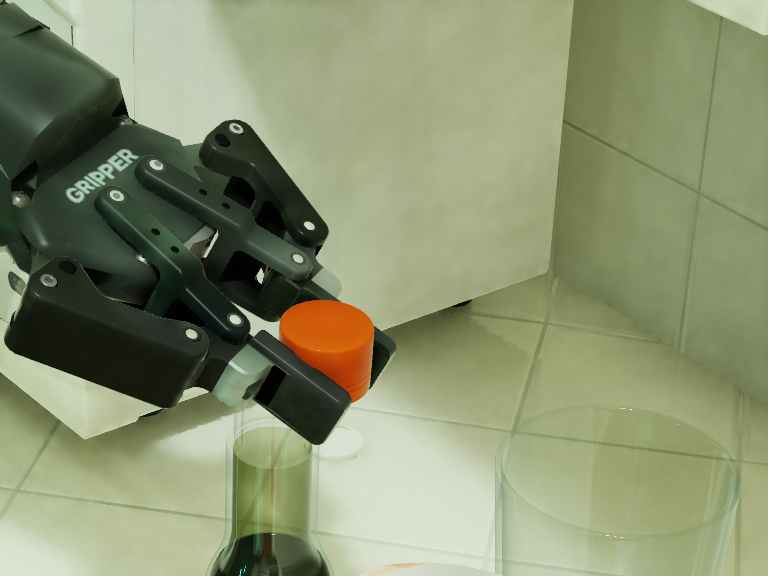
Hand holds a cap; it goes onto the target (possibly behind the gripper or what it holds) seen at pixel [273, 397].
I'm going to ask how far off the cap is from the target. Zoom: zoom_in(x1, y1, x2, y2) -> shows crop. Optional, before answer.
zoom_in(200, 260, 480, 540)
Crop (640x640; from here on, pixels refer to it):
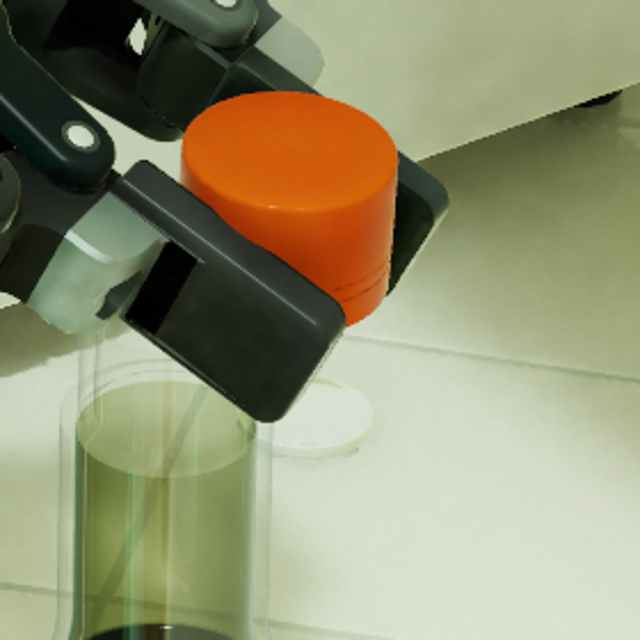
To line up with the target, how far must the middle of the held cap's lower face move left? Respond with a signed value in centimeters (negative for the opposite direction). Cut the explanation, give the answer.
1.61
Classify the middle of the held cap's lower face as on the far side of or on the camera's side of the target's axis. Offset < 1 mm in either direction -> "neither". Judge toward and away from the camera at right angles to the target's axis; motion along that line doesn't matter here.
Far side
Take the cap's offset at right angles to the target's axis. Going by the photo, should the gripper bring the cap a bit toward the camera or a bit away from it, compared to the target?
A bit toward the camera, 1.8 mm.
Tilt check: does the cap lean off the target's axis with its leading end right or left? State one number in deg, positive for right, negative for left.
-2
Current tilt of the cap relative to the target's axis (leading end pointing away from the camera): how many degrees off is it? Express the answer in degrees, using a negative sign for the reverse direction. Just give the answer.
4
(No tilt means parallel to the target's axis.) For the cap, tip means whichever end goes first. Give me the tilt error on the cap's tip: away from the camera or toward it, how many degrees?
Away from the camera, 4°
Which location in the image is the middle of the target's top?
[168, 315]
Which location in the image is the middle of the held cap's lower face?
[280, 276]
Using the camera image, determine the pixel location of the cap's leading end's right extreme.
[388, 282]
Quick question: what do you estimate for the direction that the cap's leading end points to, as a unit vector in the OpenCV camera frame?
[-0.08, 0.84, 0.53]
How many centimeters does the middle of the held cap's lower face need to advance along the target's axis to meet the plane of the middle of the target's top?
0.60 cm
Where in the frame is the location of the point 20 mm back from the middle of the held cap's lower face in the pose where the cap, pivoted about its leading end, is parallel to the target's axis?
[284, 156]
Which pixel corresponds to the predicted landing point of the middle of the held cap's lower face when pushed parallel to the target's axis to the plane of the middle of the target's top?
[279, 311]
